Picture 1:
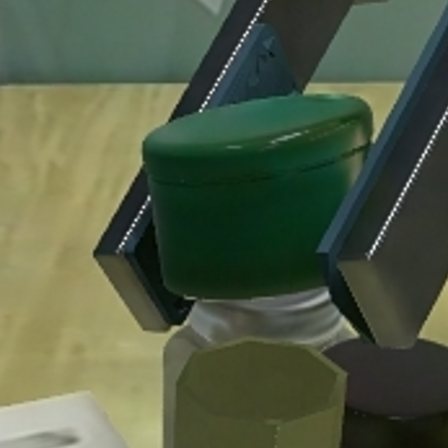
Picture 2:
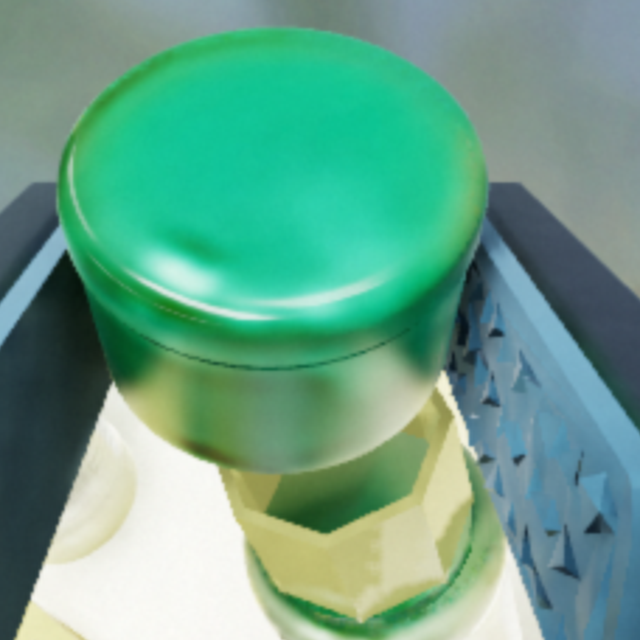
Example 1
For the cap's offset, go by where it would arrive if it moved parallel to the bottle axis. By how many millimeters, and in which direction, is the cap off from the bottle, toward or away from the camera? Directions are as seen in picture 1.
1 mm toward the camera
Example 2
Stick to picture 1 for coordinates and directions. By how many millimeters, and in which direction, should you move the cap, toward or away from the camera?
1 mm away from the camera
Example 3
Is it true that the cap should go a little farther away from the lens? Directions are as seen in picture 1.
Yes
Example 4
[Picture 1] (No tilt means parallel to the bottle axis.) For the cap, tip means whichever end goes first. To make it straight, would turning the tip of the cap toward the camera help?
No
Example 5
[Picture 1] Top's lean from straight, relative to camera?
11° away from the camera.
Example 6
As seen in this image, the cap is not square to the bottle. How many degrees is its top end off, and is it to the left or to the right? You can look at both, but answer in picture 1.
10 degrees, to the left
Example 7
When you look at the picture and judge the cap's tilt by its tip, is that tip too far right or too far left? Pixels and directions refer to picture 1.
The tip is too far right.
